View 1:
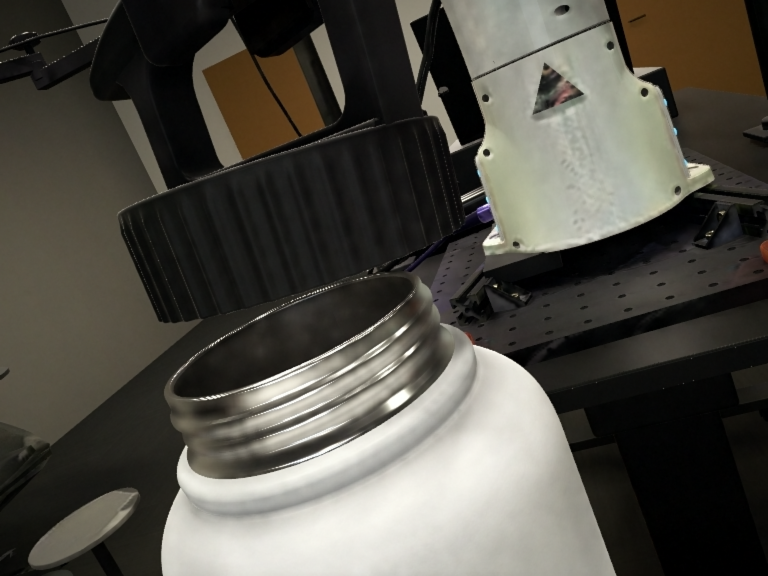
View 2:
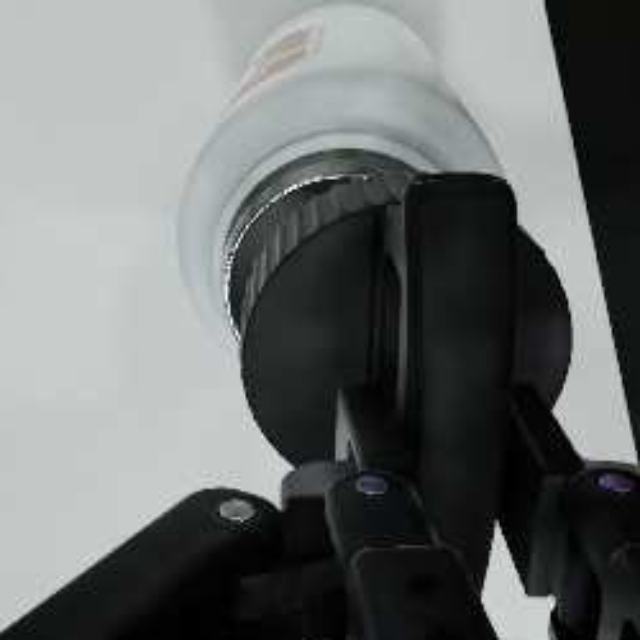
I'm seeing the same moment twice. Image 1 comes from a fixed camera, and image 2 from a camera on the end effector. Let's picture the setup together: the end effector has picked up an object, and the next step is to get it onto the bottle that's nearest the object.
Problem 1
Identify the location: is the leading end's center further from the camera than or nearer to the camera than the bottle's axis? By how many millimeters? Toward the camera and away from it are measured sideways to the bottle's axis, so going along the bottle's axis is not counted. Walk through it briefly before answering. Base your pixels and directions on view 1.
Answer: View 1: leading end at (314, 265), bottle at (292, 327)
View 2: leading end at (392, 319), bottle at (344, 294)
Let g be the gap along the axis, d the offset away from view 1's camera, and s the offset to the right in view 1
s ≈ 9.7 mm
In view 1 it looks 10.0 mm out along the axis: 0.97 g + 0.23 d - 0.01 s = 10.0
In view 2 it looks 5.8 mm out along the axis: 0.35 g - 0.69 d + 0.64 s = 5.8
Solving: g = 9.2 mm, d = 5.2 mm
Answer: 5.2 mm further
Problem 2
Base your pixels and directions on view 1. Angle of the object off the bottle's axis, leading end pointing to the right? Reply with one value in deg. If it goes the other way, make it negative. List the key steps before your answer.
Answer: Leading end at (314, 265)
50 mm back along its center line: (237, 33)
If it were straight, that would be at (214, 37)
The difference has a component of 23.8 px to the right
At about 4.99 px/mm, that's 23.8 / 4.99 = 4.8 mm
Its tail end leans asin(4.8 / 50) = 6° that way, so its leading end points to the left
Answer: -6
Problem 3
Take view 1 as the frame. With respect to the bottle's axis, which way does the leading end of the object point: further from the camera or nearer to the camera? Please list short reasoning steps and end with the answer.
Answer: If it were straight, the object would be seen about 81° from end-on
It's seen about 84° from end-on
Its tail end leans 84 - 81 = 3° further from the camera, so its leading end points nearer to the camera
Answer: nearer
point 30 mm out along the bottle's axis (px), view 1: (231, 194)
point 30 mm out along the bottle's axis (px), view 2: (344, 345)
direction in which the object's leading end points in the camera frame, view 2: [-0.04, -0.49, 0.87]
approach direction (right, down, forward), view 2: [0.06, -0.46, 0.88]
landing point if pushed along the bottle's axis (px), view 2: (390, 304)
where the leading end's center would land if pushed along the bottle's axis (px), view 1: (331, 303)
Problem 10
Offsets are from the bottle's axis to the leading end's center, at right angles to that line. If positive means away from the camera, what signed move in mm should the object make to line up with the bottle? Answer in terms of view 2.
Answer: -3.4 mm
